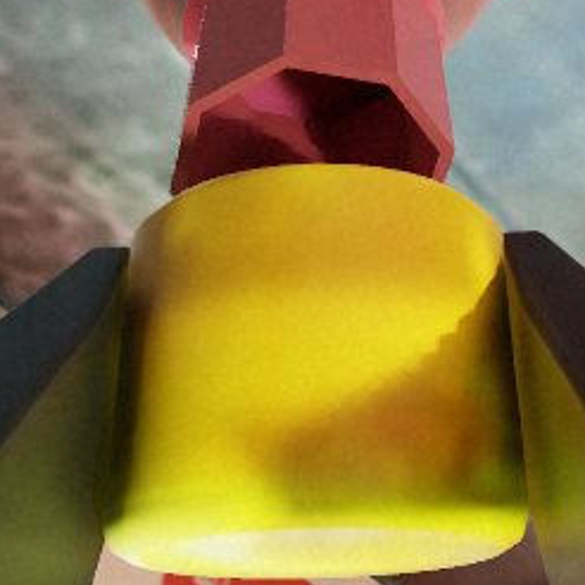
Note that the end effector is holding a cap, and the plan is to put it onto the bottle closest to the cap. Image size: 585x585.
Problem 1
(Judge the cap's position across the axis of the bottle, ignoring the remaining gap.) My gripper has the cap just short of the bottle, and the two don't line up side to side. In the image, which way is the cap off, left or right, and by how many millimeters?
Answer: Right, 0.8 mm
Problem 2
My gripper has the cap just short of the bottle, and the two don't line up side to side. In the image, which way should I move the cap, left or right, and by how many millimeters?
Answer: Left, 0.8 mm
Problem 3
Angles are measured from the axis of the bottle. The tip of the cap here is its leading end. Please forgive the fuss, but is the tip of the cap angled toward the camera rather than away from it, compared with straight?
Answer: Yes
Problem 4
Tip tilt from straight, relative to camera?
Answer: 26° toward the camera.
